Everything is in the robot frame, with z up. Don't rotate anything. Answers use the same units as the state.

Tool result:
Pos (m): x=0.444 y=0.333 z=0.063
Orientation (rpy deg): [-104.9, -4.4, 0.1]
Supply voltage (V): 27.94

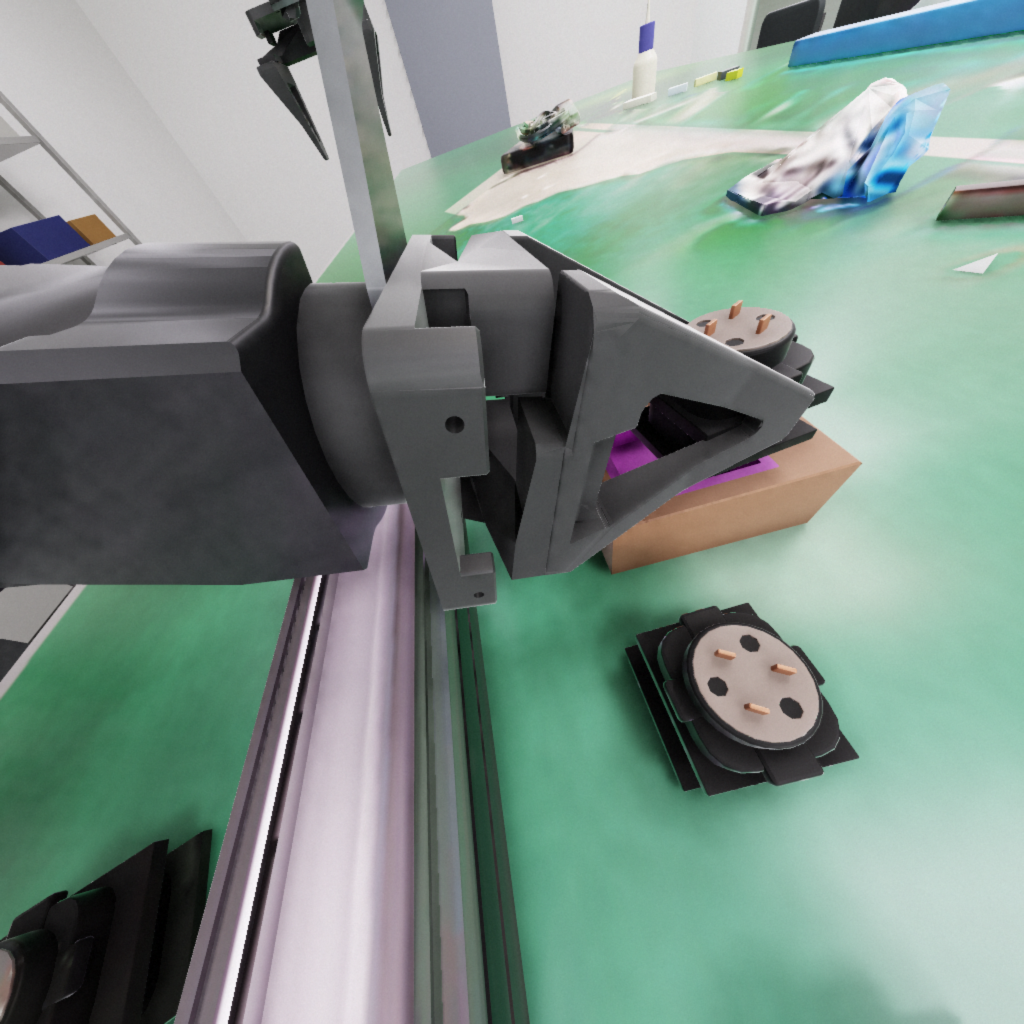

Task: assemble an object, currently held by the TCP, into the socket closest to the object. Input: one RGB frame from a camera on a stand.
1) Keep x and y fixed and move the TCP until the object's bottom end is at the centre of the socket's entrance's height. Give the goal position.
x=0.444 y=0.333 z=0.054
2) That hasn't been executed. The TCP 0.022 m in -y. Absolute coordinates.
x=0.444 y=0.311 z=0.063
